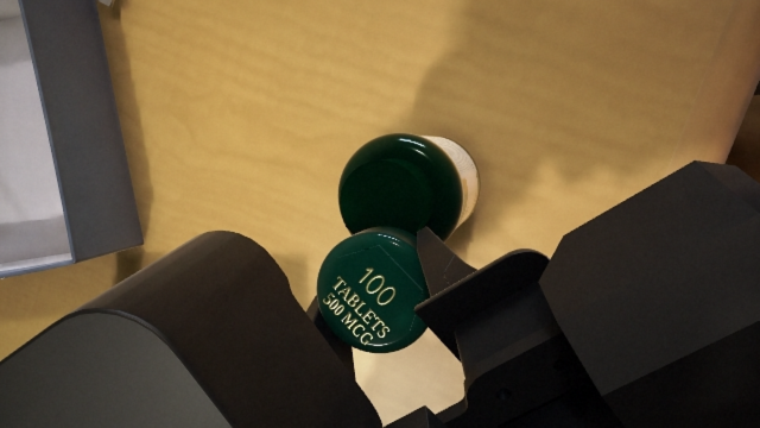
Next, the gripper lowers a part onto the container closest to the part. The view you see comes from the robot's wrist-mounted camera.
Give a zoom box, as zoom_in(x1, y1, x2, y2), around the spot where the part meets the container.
zoom_in(210, 68, 570, 428)
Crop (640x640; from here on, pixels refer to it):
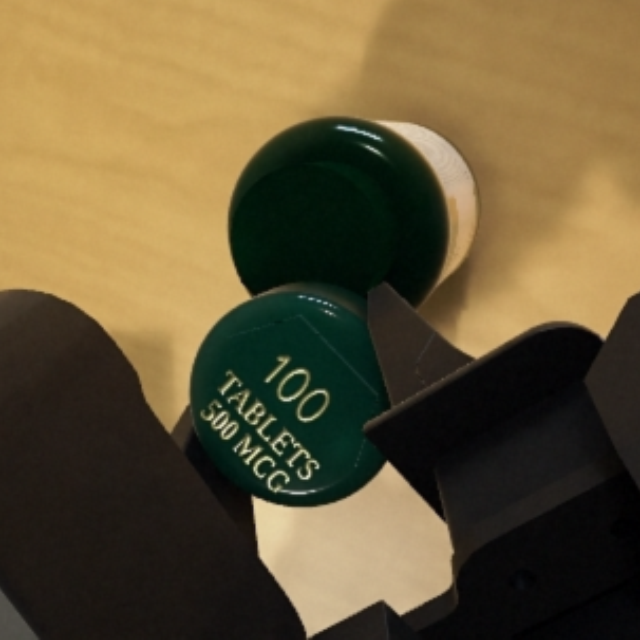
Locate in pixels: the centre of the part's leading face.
x=313, y=380
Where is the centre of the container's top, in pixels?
x=304, y=242
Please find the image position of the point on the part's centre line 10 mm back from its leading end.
x=300, y=393
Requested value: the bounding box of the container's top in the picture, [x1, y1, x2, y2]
[231, 164, 381, 319]
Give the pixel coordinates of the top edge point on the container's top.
x=304, y=162
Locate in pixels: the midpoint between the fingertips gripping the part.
x=296, y=365
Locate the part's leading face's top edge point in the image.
x=313, y=280
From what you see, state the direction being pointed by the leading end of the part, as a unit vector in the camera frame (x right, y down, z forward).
[0.24, -0.11, 0.96]
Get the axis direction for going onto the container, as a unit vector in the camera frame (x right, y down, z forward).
[0.26, -0.12, 0.96]
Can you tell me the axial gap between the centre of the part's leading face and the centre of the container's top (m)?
0.0045 m
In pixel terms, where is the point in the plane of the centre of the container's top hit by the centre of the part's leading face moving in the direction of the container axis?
x=319, y=375
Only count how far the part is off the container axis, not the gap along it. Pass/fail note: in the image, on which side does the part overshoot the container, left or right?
Right
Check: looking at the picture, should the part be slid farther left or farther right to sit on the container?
Farther left
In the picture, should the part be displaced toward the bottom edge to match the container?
No
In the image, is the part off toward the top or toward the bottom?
Bottom
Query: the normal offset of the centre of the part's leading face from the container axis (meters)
0.0269 m
